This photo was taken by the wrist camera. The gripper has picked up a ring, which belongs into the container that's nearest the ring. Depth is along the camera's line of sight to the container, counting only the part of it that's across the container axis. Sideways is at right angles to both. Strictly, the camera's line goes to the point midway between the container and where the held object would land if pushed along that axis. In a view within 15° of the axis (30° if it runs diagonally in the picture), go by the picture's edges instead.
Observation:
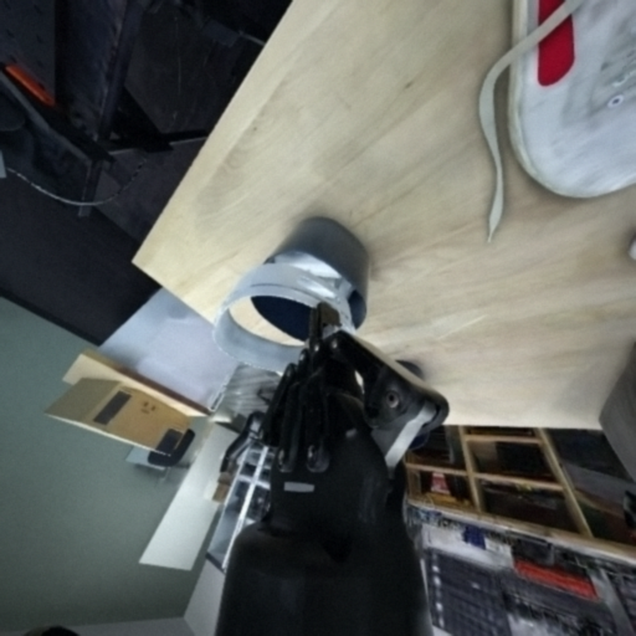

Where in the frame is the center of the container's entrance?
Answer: (305, 307)

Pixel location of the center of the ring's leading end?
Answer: (288, 313)

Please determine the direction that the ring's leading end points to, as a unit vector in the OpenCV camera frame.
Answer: [0.03, -0.77, 0.64]

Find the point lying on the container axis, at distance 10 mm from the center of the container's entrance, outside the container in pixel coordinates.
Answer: (302, 312)

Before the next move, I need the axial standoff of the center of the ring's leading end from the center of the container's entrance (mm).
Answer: 18.7

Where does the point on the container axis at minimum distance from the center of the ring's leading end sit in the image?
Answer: (300, 318)

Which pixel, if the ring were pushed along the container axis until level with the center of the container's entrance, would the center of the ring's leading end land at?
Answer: (294, 302)

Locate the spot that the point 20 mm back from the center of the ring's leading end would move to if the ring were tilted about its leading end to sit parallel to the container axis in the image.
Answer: (282, 326)

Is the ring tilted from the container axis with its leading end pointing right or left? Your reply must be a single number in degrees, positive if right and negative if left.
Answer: -12
